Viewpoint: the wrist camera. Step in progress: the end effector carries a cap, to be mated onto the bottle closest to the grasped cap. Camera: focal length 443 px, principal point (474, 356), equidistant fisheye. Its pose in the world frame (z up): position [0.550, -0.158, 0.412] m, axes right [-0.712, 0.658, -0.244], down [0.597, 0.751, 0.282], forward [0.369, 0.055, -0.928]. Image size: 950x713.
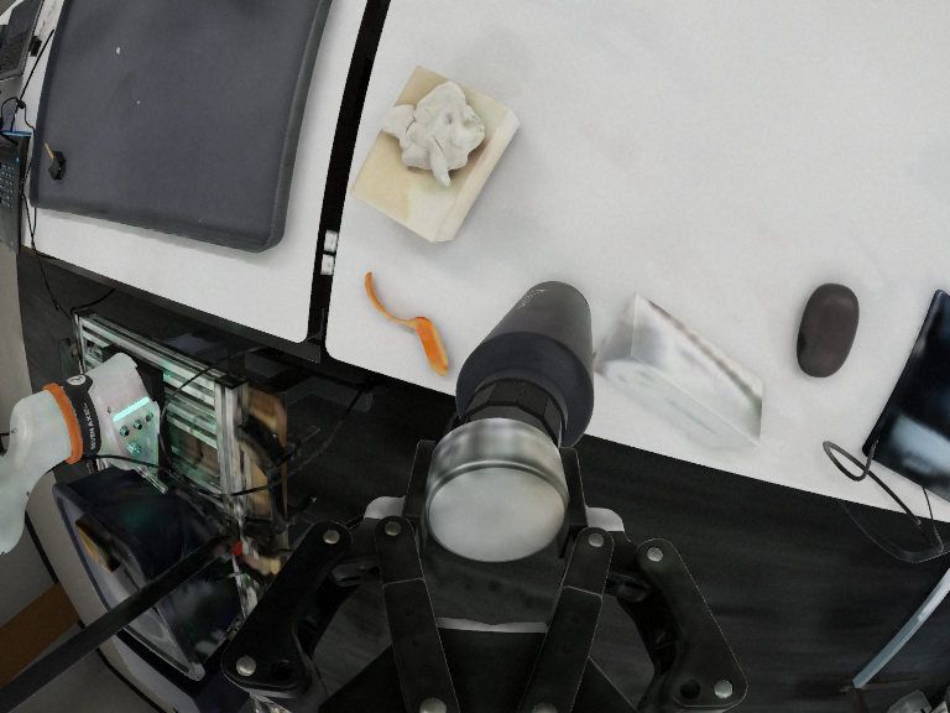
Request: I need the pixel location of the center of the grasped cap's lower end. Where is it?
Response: (495, 473)

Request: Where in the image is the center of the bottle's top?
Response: (504, 451)

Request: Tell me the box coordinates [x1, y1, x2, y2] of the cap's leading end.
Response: [428, 417, 561, 520]

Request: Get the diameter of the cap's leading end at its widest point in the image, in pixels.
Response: 133 px

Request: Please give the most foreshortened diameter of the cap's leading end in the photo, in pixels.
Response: 102 px

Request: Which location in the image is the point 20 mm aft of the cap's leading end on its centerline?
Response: (496, 510)

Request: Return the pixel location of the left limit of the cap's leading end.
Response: (430, 458)

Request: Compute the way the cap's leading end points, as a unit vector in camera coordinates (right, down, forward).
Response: [0.02, -0.41, 0.91]

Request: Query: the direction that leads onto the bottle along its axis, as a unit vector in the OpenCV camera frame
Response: [0.24, -0.28, 0.93]

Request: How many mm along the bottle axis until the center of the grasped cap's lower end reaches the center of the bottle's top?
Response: 14.0 mm

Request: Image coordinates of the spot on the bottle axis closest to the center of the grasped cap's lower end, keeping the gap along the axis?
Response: (497, 469)

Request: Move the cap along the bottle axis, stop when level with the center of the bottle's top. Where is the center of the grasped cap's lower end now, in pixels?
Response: (502, 455)

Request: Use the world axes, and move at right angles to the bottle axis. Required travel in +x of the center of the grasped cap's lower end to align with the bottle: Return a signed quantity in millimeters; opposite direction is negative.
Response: -1.9

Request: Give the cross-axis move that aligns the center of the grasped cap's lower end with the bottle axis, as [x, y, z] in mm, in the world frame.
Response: [-1.9, -1.1, 0.0]

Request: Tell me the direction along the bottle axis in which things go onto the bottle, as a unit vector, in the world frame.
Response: [0.00, 0.00, -1.00]

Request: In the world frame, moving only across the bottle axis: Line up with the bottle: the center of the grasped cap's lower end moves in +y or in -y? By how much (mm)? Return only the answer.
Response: -y, 1.1 mm

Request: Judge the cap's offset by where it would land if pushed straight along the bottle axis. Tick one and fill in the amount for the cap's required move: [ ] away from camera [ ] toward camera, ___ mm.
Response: Toward camera, 2.2 mm

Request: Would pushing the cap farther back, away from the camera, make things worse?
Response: Yes

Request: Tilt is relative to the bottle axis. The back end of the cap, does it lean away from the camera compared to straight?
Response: Yes

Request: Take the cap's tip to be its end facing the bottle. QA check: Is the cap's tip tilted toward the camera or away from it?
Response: The tip is tilted 3.4° toward the camera.
